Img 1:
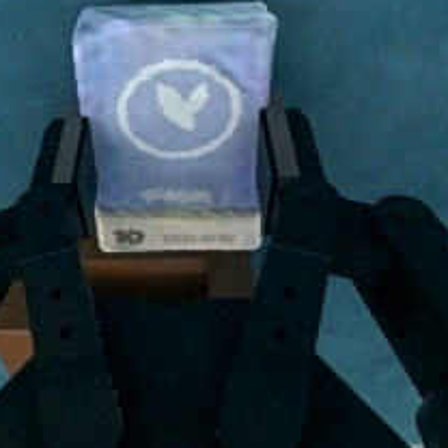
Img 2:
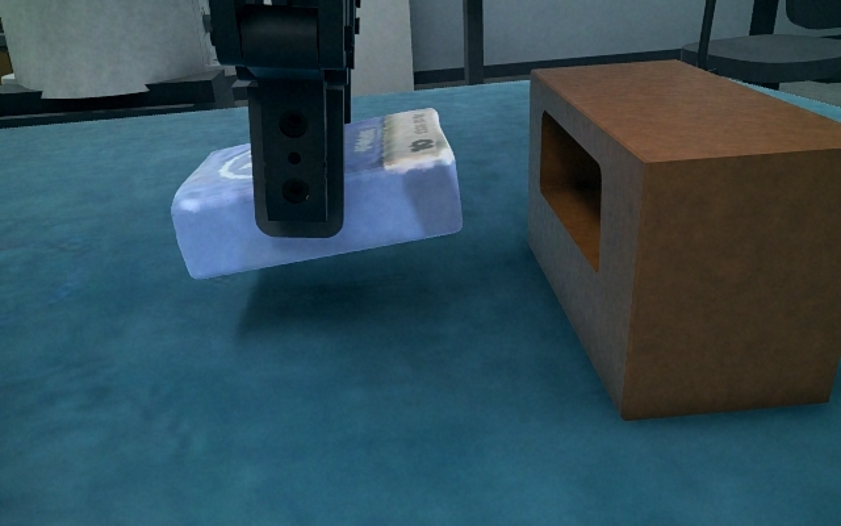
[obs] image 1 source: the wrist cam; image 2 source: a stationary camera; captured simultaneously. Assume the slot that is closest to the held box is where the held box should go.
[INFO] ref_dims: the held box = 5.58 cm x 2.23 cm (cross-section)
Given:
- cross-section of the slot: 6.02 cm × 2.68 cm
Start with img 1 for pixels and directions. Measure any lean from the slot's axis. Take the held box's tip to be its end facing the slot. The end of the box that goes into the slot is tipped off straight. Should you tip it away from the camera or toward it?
away

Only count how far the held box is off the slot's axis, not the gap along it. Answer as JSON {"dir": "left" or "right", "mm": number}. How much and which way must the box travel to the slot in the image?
{"dir": "left", "mm": 18}

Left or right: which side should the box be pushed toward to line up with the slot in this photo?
left

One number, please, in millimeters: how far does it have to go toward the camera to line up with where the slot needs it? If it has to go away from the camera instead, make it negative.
-4 mm

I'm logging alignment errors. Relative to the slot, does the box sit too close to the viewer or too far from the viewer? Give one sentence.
It sits too close to the viewer.

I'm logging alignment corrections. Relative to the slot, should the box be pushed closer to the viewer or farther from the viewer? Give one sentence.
It should be pushed farther from the viewer.

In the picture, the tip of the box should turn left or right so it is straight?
right

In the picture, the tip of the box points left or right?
left

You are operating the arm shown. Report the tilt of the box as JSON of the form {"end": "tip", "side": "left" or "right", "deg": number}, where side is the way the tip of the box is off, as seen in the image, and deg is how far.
{"end": "tip", "side": "left", "deg": 2}
